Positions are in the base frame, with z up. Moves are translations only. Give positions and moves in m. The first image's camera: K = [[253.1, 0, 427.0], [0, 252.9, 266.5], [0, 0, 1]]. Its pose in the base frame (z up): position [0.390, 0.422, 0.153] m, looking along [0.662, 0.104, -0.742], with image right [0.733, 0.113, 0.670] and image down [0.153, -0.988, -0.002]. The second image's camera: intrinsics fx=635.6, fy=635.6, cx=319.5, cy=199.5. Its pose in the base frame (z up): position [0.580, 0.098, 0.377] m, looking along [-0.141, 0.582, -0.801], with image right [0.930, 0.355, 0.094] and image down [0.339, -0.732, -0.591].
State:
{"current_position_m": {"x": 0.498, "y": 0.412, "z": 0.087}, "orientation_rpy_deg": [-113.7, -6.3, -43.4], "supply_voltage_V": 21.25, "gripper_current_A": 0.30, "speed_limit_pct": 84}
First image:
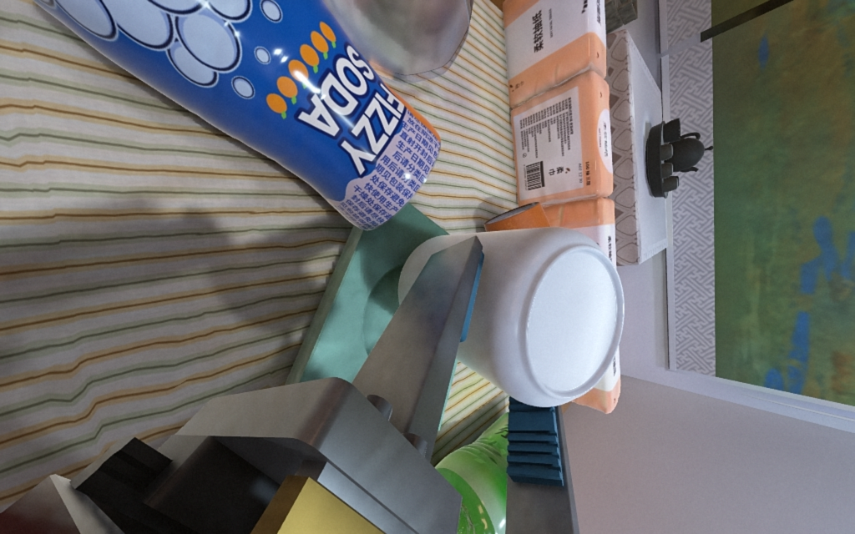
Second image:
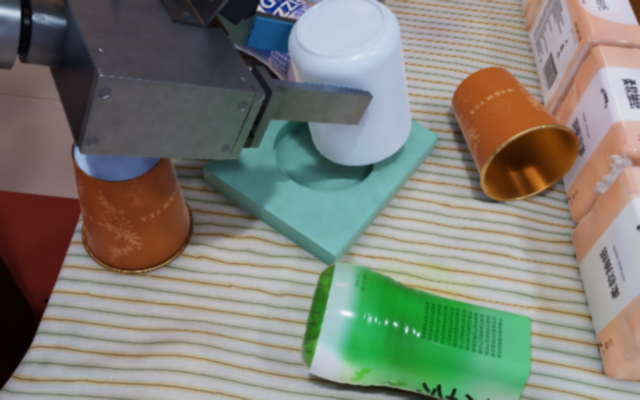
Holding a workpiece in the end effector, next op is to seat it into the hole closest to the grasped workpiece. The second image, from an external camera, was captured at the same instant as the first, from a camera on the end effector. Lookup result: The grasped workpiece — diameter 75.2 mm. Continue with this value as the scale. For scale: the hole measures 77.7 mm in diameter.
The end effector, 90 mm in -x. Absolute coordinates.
{"x": 0.408, "y": 0.412, "z": 0.087}
